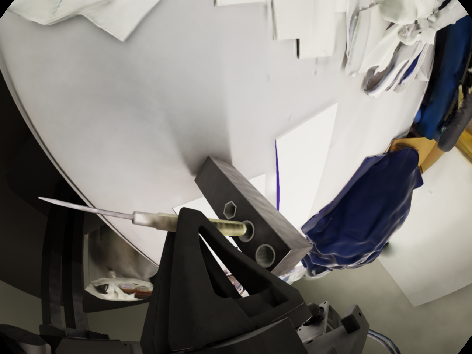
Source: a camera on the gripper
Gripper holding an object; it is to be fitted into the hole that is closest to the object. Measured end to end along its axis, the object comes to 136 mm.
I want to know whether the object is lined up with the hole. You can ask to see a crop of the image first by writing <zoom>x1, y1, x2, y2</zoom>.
<zoom>190, 180, 290, 280</zoom>
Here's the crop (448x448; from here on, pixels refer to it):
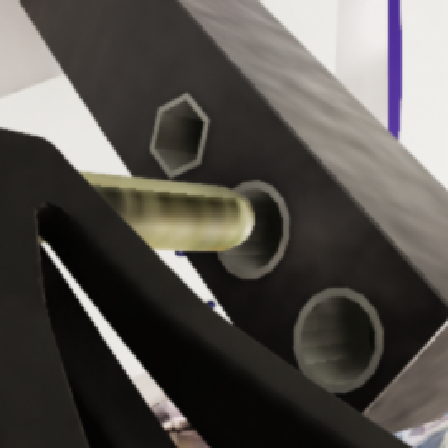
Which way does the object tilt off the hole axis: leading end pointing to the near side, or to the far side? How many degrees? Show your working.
If it were straight, the object would be seen about 42° from end-on
It's seen about 39° from end-on
Its tail end leans 42 - 39 = 3° to the near side, so its leading end points to the far side
Answer: Far side, 3°
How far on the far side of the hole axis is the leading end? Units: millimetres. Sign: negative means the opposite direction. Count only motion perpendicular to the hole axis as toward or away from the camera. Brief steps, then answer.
Leading end at (238, 220), hole at (250, 229)
Gap along the axis ≈ 5.7 mm
Pushed straight in, it lands at (260, 221)
Its miss has a component of 9.2 px to the near side
Scale that way ≈ 4.16 px/mm
Offset = 9.2 / 4.16 = 2.2 mm
Answer: -2.2
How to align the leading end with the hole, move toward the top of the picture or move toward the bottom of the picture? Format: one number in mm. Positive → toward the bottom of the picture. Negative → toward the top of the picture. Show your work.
Leading end at (238, 220), hole at (250, 229)
Gap along the axis ≈ 5.7 mm
Pushed straight in, it lands at (260, 221)
Its miss has a component of 8.7 px toward the top of the picture
Scale that way ≈ 5.48 px/mm
Offset = 8.7 / 5.48 = 1.6 mm
Answer: 1.6
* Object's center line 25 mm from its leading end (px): (135, 213)
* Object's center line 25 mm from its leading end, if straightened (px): (130, 211)
